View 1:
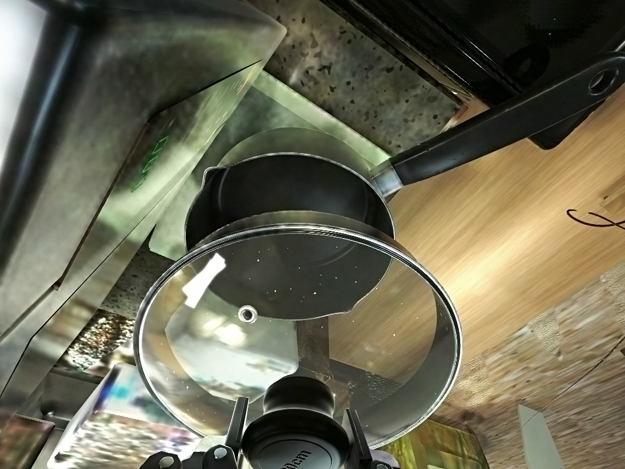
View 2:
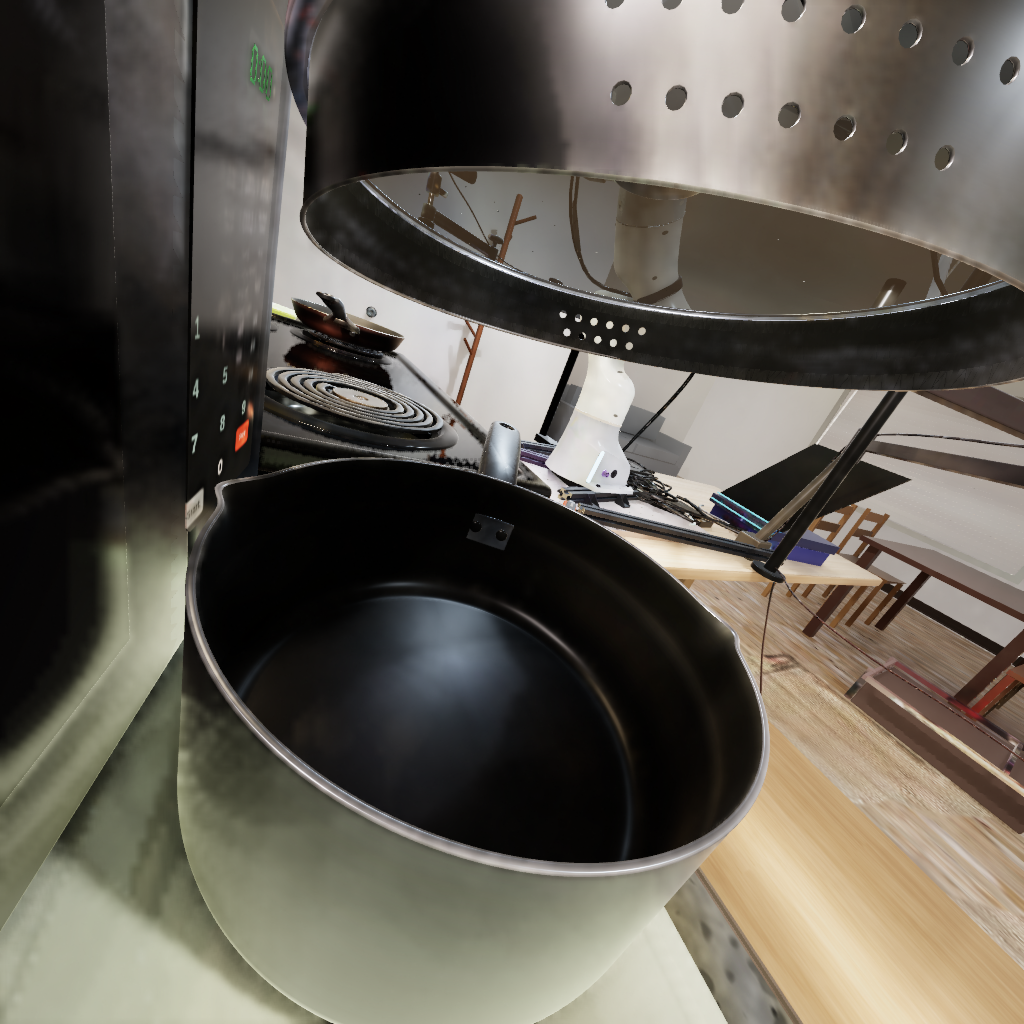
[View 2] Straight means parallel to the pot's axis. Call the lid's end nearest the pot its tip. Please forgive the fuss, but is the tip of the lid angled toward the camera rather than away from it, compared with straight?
Yes
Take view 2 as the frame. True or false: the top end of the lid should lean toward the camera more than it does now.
True
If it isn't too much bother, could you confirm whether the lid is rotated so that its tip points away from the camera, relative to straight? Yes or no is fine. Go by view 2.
No
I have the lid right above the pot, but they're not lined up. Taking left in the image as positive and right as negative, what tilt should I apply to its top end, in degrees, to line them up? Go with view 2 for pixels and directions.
-8°
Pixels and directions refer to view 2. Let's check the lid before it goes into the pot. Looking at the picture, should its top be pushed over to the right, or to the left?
Right
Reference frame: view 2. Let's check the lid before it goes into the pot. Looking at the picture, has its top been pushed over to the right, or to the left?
Left
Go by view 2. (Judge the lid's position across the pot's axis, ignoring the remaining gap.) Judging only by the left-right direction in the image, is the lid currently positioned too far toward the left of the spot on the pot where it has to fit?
No
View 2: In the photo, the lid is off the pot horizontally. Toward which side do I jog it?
The left side
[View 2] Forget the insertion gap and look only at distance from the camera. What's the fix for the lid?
Move it toward the camera.
